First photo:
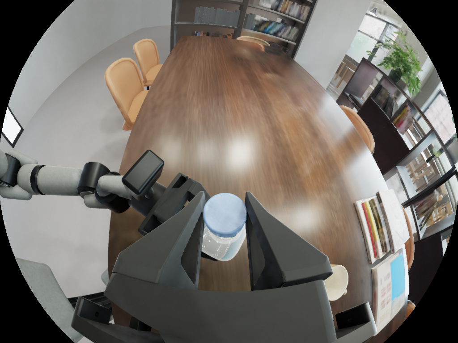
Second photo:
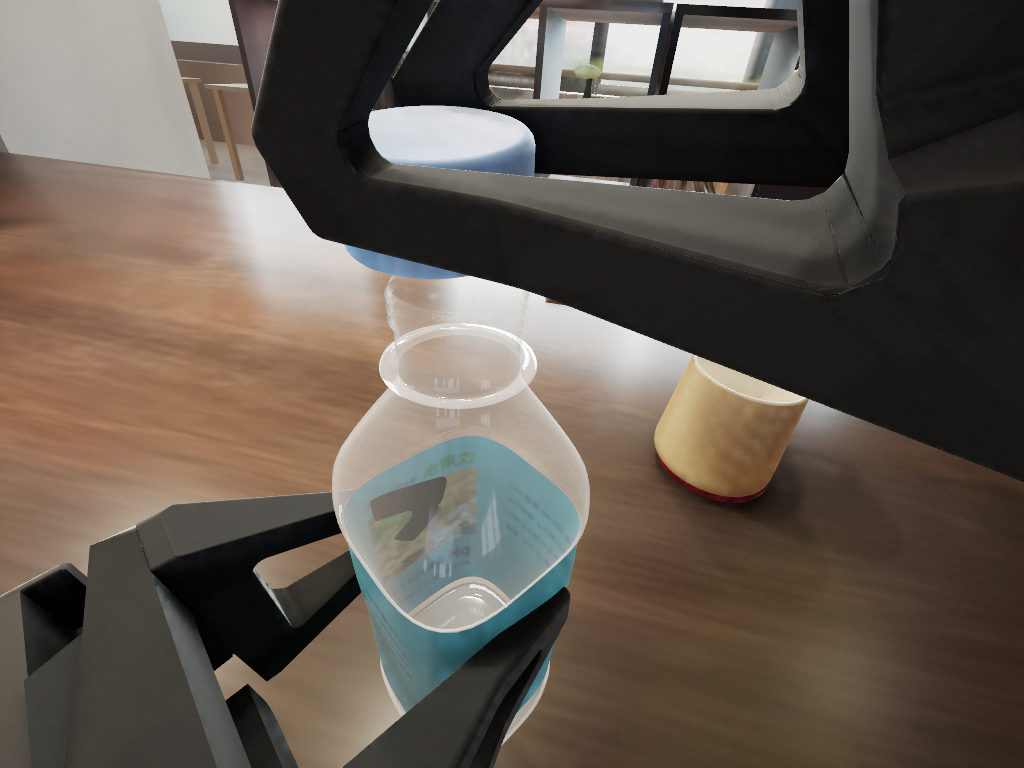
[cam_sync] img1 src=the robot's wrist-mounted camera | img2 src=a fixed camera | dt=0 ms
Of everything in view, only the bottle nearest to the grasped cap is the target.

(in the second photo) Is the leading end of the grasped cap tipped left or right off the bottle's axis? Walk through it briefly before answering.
Leading end at (439, 233)
10 mm back along its center line: (433, 170)
If it were straight, that would be at (437, 168)
The difference has a component of 4.0 px left
At about 6.63 px/mm, that's 4.0 / 6.63 = 0.6 mm
Its top leans asin(0.6 / 10) = 3° that way, so its leading end points right
=> right

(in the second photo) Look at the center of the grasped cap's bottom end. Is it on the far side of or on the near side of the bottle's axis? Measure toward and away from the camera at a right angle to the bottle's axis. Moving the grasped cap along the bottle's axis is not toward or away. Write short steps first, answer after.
The second photo: leading end at (439, 233), bottle at (458, 285)
The first photo: leading end at (225, 218), bottle at (228, 223)
Let g be the gap along the axis, d the offset away from the second photo's camera, and s the offset to the right in the second photo
s ≈ -3.2 mm
In the second photo it looks 8.4 mm out along the axis: 0.92 g + 0.38 d + 0.01 s = 8.4
In the first photo it looks 1.7 mm out along the axis: 0.27 g + 0.86 d - 0.44 s = 1.7
Solving: g = 10.4 mm, d = -2.9 mm
=> near side

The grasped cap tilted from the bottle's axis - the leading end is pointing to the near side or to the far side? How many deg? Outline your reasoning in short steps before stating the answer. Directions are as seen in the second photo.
If it were straight, the grasped cap would be seen about 73° from end-on
It's seen about 65° from end-on
Its top leans 73 - 65 = 8° to the near side, so its leading end points to the far side
=> 8° to the far side
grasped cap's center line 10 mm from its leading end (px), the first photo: (225, 214)
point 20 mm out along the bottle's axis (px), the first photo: (232, 217)
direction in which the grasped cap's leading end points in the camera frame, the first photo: [-0.01, 0.51, 0.86]
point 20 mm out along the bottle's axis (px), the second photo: (458, 168)
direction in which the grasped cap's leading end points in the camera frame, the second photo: [-0.02, 0.72, 0.69]
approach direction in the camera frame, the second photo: [-0.06, 0.82, 0.57]
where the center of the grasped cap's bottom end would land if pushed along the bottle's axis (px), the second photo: (441, 291)
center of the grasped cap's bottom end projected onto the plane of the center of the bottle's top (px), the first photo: (223, 221)

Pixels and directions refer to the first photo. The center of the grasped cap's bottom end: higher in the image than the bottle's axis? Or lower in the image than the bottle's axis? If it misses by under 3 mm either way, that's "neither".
neither
